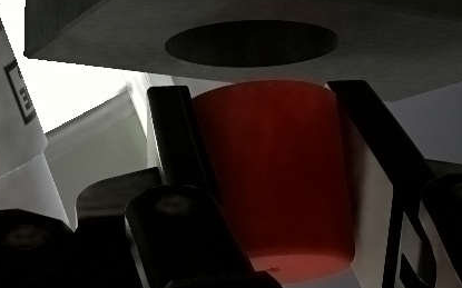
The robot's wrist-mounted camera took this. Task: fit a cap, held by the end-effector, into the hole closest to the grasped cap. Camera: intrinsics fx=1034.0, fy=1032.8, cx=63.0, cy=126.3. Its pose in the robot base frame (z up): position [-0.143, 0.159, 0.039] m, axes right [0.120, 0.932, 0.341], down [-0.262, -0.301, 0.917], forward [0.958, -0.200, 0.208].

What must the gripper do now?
Tilt the cap's back end 5 degrees left and 8 degrees to the far side, pivoting on its leading end. Then push it straight in.
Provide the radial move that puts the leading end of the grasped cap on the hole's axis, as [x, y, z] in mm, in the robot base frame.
[0.1, -0.5, -0.1]
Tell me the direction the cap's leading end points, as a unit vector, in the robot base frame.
[0.57, 0.18, -0.80]
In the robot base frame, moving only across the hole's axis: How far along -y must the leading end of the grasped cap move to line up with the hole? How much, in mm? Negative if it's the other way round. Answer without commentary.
0.5
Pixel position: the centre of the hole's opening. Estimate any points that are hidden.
(251, 45)
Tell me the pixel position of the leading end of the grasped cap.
(256, 110)
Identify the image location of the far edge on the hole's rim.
(251, 67)
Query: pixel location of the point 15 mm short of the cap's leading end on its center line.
(265, 199)
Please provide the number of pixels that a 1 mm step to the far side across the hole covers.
1.6
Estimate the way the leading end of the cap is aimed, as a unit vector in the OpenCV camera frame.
[-0.04, -0.94, 0.35]
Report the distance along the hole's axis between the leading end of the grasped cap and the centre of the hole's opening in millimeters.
11.0 mm
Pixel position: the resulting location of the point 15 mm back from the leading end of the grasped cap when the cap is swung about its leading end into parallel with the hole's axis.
(257, 202)
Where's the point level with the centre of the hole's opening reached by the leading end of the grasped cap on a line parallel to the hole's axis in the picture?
(254, 45)
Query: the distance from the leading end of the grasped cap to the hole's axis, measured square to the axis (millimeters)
0.5
